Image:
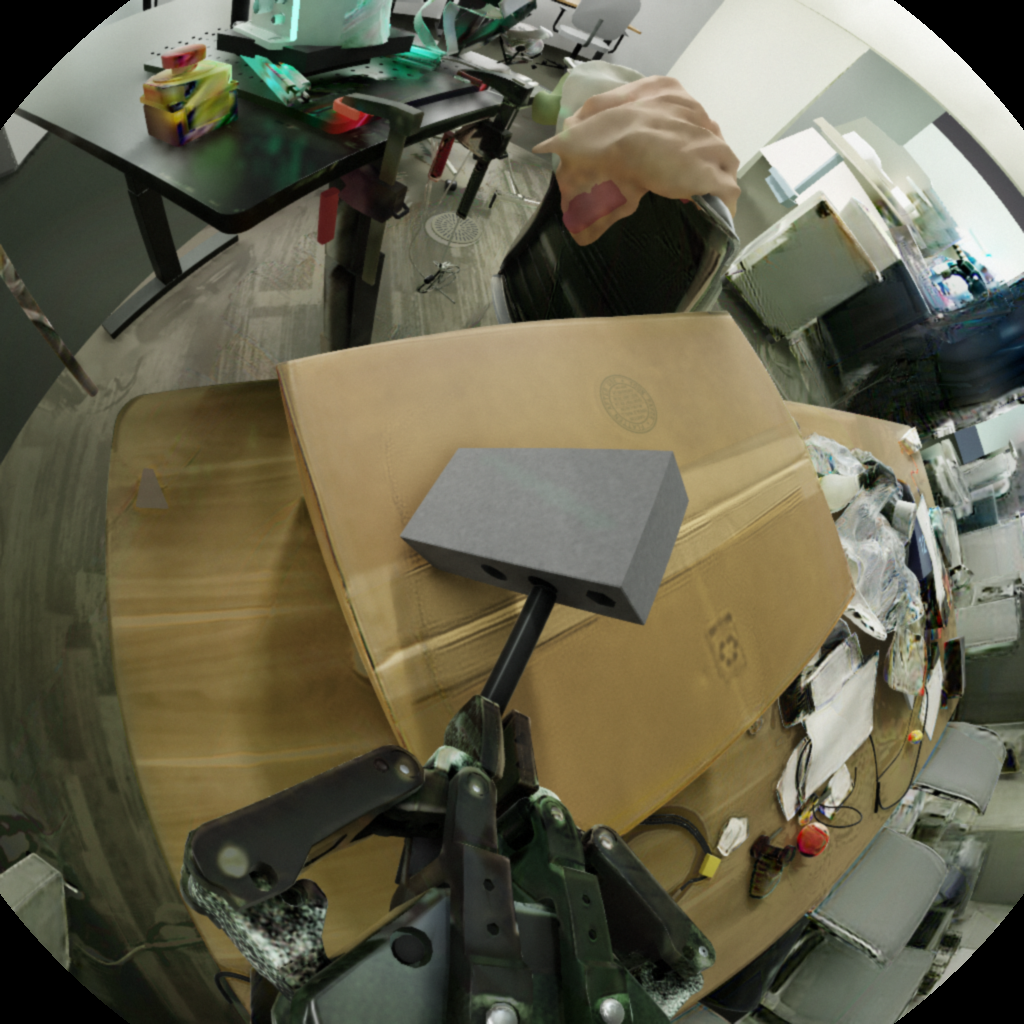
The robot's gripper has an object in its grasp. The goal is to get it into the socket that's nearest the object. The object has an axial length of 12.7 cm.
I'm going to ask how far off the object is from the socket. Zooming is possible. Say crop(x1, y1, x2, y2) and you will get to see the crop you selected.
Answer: crop(470, 540, 610, 680)
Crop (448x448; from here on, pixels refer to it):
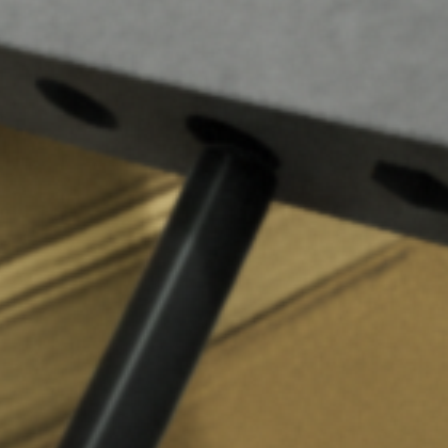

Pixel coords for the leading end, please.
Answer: (243, 159)

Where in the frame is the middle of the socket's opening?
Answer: (232, 144)

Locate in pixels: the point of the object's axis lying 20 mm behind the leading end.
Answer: (177, 303)

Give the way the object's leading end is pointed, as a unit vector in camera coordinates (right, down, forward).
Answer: [0.42, -0.78, 0.47]

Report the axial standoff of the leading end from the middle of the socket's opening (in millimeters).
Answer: 0.7

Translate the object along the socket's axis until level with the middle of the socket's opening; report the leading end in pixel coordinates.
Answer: (246, 154)

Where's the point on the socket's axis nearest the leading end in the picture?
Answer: (230, 148)

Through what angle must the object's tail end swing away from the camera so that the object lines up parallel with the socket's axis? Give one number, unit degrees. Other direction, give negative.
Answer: 4

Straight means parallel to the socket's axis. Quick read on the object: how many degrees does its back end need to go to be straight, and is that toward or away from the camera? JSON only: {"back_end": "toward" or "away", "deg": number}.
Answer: {"back_end": "away", "deg": 4}

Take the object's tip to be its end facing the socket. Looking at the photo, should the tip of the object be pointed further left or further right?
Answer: It should be pointed further right.

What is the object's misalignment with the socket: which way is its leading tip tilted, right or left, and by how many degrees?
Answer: Left, 2 degrees

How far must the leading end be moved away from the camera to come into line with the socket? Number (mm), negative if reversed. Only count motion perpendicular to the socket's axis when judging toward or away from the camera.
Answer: -1.6
